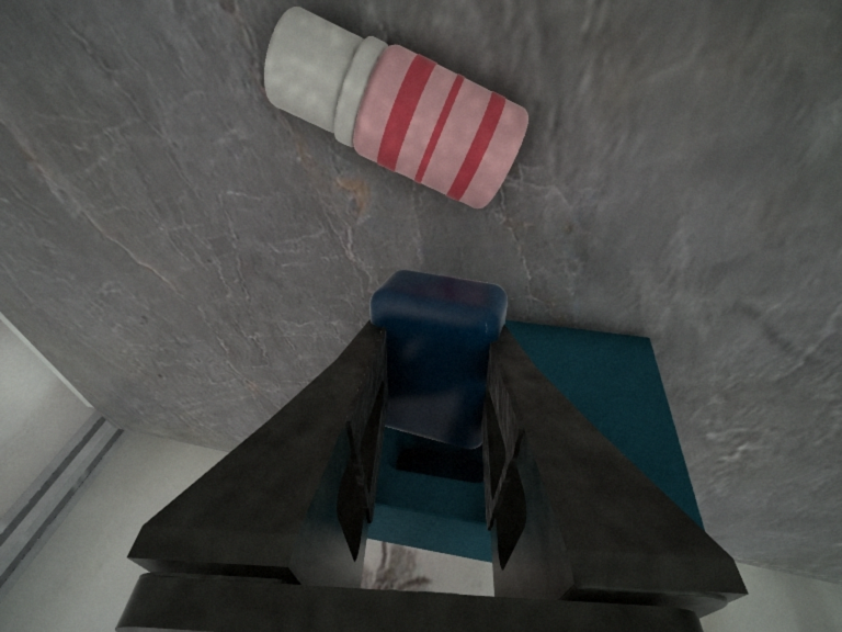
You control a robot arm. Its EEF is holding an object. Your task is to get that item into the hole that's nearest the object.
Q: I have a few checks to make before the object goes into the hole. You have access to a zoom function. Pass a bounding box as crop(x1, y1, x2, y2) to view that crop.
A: crop(250, 230, 540, 520)
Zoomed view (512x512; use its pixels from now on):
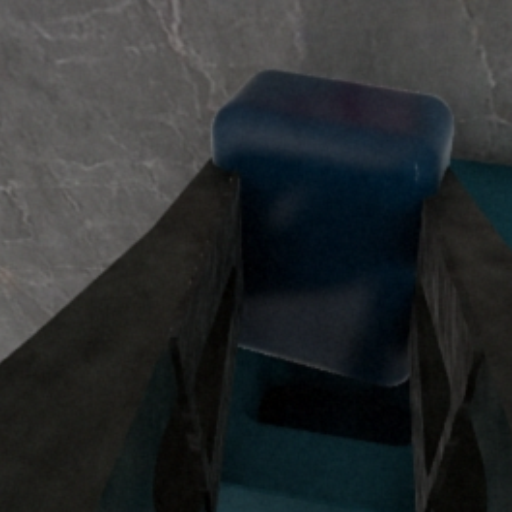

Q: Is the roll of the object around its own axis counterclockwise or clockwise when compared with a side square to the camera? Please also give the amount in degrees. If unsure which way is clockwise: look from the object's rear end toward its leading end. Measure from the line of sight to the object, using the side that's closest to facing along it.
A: 15.9° clockwise

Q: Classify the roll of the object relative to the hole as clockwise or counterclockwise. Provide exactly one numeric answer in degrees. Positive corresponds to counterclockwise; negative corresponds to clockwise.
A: -9.3

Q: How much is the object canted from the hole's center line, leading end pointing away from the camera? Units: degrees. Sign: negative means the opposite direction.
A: -14.0

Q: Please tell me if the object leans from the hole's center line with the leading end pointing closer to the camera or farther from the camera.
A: Closer

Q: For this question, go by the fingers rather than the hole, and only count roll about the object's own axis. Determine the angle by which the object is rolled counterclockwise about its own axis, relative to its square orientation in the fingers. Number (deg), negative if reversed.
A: -16.4

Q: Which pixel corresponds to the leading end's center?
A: (325, 335)

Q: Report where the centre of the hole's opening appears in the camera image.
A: (335, 380)

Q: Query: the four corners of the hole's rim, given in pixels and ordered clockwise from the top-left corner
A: (259, 319), (428, 345), (422, 451), (234, 418)

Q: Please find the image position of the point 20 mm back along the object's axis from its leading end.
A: (328, 251)

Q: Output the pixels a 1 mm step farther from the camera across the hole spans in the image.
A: 4.5

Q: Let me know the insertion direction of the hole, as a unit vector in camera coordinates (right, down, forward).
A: [0.00, 0.71, 0.71]

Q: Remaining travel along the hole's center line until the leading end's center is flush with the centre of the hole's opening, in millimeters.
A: 17 mm

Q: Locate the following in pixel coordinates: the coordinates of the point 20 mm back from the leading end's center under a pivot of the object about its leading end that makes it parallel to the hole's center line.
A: (328, 272)

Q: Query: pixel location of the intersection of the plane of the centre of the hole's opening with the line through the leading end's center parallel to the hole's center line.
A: (323, 380)

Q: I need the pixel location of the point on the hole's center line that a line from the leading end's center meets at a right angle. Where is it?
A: (338, 335)
